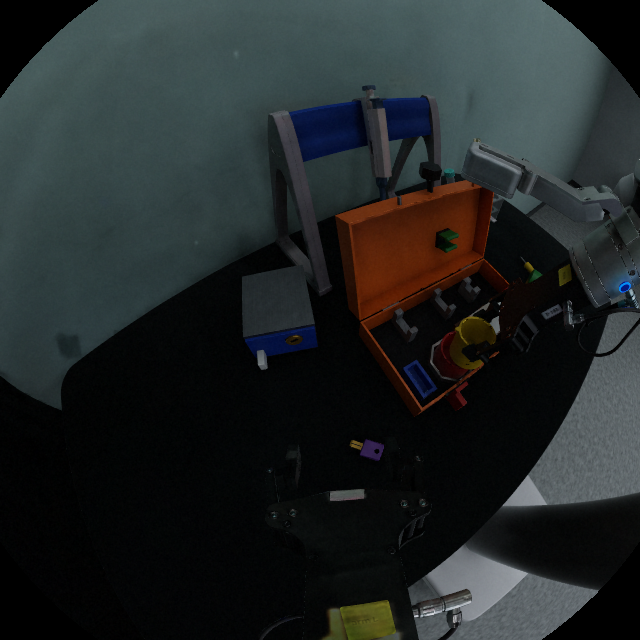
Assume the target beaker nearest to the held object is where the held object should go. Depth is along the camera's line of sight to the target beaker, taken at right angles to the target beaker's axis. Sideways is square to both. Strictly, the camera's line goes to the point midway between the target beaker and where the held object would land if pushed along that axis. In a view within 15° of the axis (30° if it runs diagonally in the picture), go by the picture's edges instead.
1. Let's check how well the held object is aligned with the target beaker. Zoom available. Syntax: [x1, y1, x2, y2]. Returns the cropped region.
[400, 310, 500, 410]
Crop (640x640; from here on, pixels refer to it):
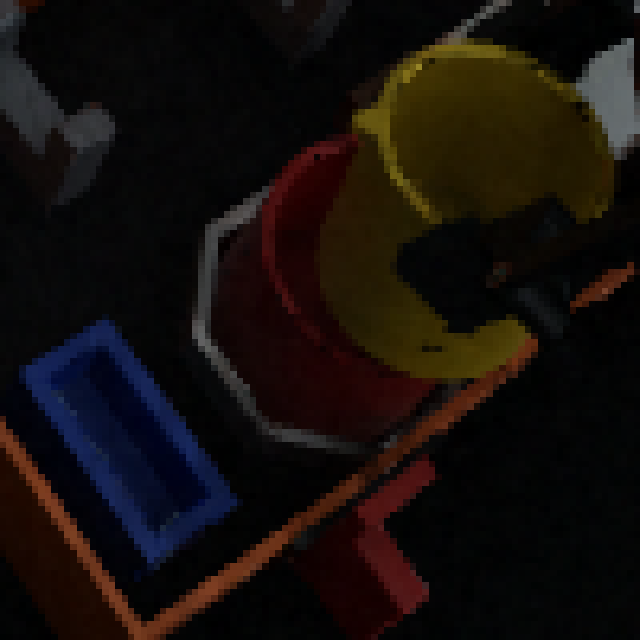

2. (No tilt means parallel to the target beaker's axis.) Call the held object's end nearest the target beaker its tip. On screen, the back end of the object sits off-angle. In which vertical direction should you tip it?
Down
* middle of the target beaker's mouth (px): (384, 252)
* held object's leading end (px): (428, 275)
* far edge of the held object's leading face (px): (486, 205)
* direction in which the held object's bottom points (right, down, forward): [0.12, 0.64, 0.76]
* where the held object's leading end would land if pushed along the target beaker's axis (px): (400, 307)
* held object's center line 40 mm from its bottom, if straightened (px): (513, 177)
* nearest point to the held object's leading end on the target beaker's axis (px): (411, 219)
